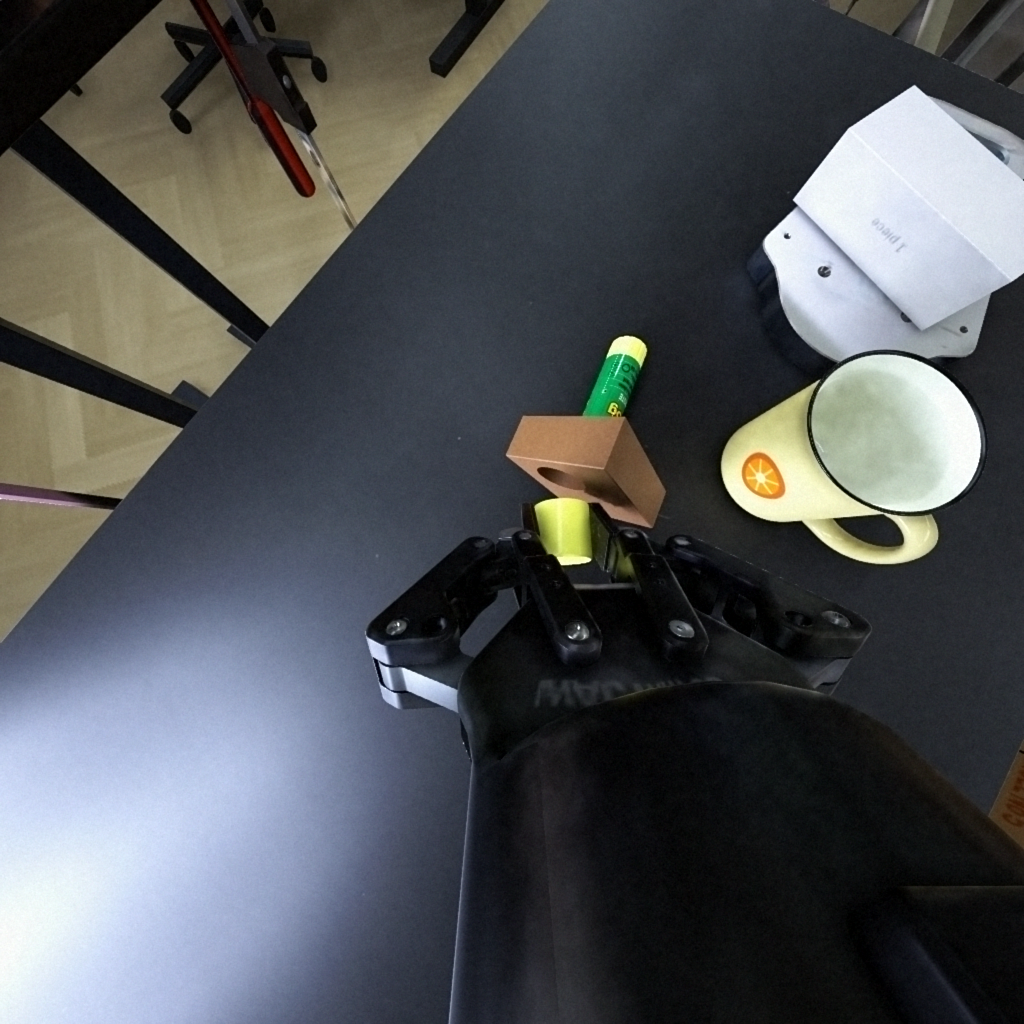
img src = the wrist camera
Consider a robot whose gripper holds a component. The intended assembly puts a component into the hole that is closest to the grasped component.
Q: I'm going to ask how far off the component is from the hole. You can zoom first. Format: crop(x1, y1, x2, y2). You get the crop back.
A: crop(500, 430, 650, 580)
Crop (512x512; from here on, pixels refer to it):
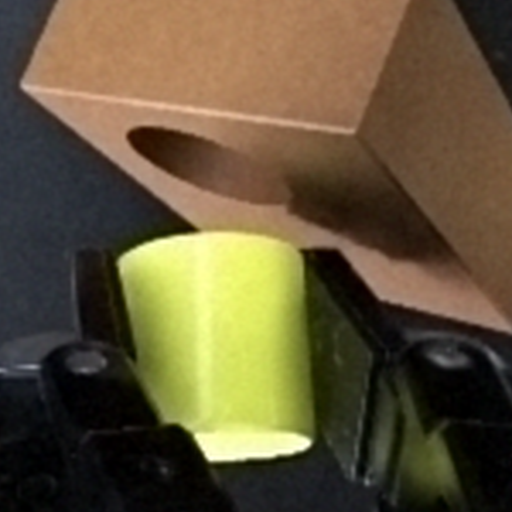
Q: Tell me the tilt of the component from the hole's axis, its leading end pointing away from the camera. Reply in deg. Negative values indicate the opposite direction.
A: +10.0
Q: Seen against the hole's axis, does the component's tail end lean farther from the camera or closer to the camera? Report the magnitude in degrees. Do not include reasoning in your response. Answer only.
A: 10.0° closer
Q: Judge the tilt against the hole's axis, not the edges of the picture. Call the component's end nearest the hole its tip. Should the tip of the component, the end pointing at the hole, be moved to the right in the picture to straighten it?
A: Yes
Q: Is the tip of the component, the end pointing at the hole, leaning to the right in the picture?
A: No
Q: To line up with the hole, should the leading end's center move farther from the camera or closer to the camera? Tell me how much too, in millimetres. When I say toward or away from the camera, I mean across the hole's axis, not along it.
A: Can't tell exactly from this view: probably between 6 mm farther and 16 mm farther. A closer look or another angle would help.
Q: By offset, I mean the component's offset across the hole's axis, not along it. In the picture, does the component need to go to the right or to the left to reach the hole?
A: It needs to go to the left.
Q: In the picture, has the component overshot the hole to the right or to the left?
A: It has overshot to the right.
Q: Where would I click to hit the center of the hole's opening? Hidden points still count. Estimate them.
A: (208, 167)
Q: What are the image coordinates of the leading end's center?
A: (207, 264)
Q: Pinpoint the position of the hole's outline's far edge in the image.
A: (200, 188)
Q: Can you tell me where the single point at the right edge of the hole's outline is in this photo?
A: (291, 200)
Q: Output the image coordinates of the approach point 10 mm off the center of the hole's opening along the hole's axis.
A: (187, 218)
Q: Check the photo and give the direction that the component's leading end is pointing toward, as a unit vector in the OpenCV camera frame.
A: [0.00, -0.95, 0.31]
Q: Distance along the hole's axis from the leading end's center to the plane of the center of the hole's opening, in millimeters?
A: 19 mm
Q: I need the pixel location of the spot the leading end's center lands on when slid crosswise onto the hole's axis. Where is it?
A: (167, 263)
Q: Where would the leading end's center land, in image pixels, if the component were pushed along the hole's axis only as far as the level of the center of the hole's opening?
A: (250, 160)
